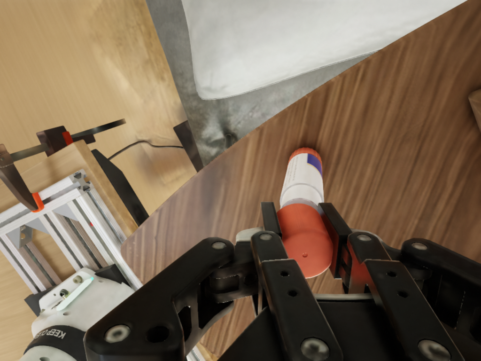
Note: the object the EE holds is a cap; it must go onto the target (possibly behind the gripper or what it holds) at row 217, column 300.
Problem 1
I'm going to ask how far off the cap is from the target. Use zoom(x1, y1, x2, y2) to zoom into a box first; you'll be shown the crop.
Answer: zoom(260, 160, 370, 270)
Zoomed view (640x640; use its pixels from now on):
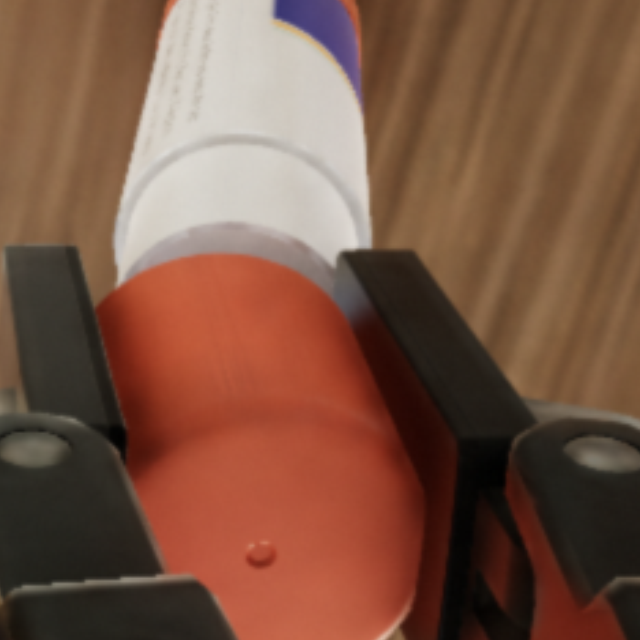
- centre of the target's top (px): x=233, y=335
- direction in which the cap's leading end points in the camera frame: [0.02, -0.37, 0.93]
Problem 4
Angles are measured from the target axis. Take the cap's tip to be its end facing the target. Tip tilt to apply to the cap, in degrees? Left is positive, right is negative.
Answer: -11°
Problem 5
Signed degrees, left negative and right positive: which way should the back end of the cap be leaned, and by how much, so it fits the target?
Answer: -11°
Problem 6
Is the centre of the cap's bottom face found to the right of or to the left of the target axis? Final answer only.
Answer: left
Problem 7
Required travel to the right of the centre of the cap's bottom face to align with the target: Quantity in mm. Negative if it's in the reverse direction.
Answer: 1.5
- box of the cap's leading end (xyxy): [62, 252, 361, 513]
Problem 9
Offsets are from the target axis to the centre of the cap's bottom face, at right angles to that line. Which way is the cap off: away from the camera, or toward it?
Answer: away
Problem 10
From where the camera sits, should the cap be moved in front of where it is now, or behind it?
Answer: in front
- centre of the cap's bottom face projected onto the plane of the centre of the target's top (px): x=215, y=343
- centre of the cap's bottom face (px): x=211, y=386
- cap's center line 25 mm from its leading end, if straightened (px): x=195, y=544
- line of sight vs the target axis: 27°
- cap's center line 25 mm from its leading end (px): x=259, y=549
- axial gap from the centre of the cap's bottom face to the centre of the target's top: 8.2 mm
